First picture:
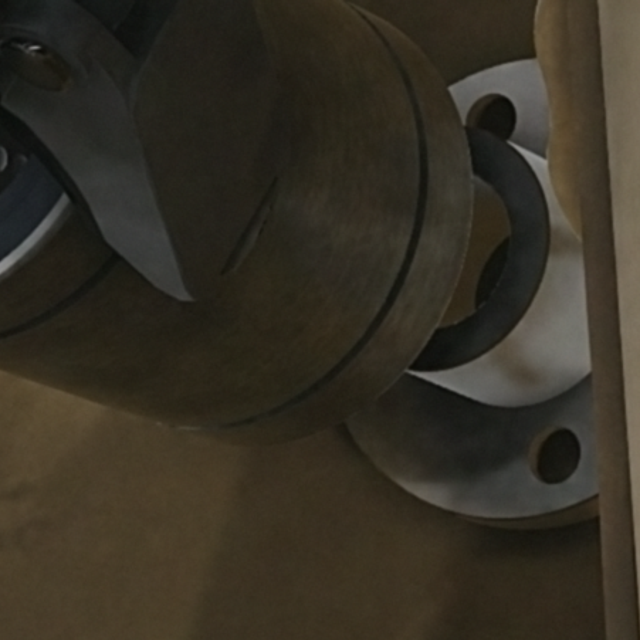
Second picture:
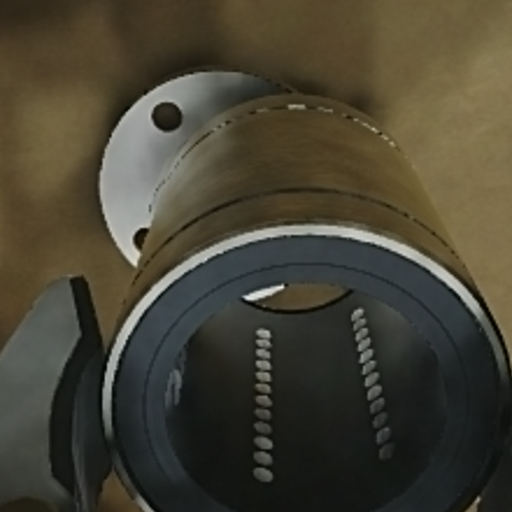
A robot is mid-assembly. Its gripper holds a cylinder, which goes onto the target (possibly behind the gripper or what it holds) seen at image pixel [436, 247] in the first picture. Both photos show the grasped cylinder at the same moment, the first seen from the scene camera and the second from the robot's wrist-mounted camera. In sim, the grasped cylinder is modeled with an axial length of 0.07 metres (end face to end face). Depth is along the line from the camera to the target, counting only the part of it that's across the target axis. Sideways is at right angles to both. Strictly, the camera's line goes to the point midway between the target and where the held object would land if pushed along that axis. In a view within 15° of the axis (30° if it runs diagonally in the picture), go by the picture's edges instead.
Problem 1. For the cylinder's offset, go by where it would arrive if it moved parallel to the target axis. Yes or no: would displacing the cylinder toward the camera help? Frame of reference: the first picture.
Yes
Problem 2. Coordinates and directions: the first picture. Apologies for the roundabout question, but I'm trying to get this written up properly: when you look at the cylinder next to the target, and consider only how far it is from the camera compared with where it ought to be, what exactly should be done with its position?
Move it closer to the camera
